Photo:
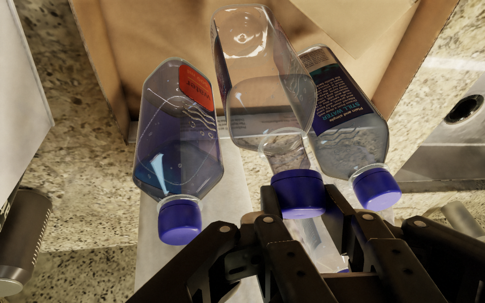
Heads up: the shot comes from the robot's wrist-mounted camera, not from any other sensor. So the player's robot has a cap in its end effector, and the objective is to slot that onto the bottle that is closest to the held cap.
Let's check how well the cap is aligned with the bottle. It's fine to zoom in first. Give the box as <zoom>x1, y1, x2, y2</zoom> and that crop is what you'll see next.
<zoom>230, 130, 340, 240</zoom>
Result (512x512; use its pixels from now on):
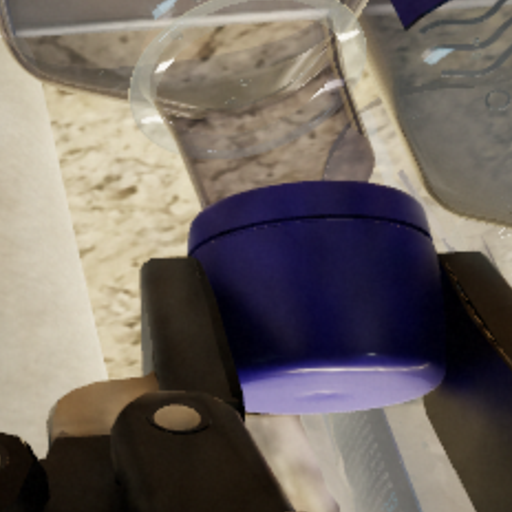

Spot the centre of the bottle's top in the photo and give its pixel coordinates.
[287, 183]

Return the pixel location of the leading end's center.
[304, 218]

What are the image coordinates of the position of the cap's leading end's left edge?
[189, 230]

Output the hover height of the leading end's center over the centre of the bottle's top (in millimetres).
6.1 mm

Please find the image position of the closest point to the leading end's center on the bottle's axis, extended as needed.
[301, 220]

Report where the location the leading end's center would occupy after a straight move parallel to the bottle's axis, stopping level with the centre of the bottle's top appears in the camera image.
[290, 180]

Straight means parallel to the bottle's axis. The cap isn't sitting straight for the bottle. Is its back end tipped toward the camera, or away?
Away

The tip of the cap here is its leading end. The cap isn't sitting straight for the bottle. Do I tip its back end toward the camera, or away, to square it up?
Toward

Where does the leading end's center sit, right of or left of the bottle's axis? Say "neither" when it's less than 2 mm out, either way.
neither

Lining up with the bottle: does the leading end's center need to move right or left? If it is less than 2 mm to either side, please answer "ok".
ok

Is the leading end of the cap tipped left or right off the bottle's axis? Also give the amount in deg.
right, 14.3 degrees
